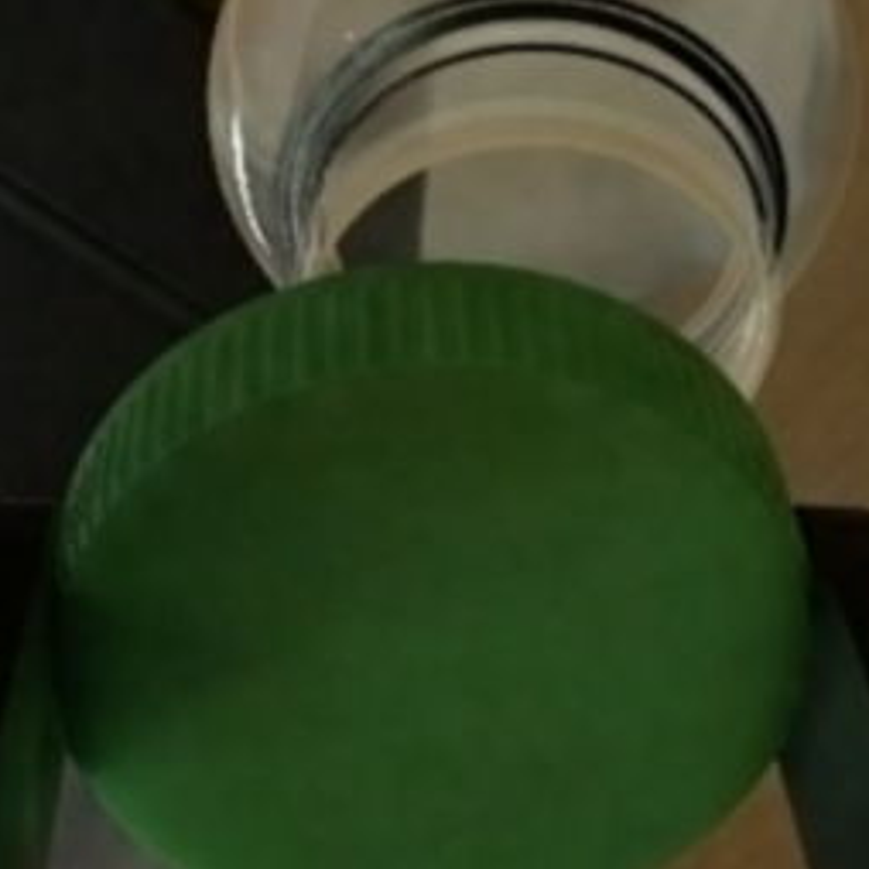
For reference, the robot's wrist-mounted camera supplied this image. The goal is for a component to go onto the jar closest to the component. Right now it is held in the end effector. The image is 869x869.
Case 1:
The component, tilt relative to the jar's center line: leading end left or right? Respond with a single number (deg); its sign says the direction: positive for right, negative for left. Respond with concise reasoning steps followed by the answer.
Leading end at (429, 574)
10 mm back along its center line: (434, 664)
If it were straight, that would be at (423, 672)
The difference has a component of 11.6 px right
At about 13.12 px/mm, that's 11.6 / 13.12 = 0.9 mm
Its back end leans asin(0.9 / 10) = 5° that way, so its leading end points left
=> -5

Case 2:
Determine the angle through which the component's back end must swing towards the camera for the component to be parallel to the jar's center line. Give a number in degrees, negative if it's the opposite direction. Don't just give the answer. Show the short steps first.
Leading end at (429, 574)
10 mm back along its center line: (434, 664)
If it were straight, that would be at (423, 672)
The difference has a component of 7.1 px closer to the camera
At about 8.99 px/mm, that's 7.1 / 8.99 = 0.8 mm
Its back end leans asin(0.8 / 10) = 5° that way, so its leading end points farther from the camera
=> -5

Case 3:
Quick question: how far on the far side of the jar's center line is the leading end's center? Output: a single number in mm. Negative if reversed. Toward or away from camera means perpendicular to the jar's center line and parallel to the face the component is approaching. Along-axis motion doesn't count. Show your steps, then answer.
Leading end at (429, 574), jar at (534, 338)
Gap along the axis ≈ 33.9 mm
Pushed straight on, it lands at (445, 321)
Its miss has a component of 15.1 px closer to the camera
Scale that way ≈ 7.99 px/mm
Offset = 15.1 / 7.99 = 1.9 mm
=> -1.9

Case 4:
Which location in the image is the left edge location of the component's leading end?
(60, 585)

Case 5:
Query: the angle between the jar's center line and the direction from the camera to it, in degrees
38°

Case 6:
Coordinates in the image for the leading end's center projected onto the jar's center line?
(537, 594)
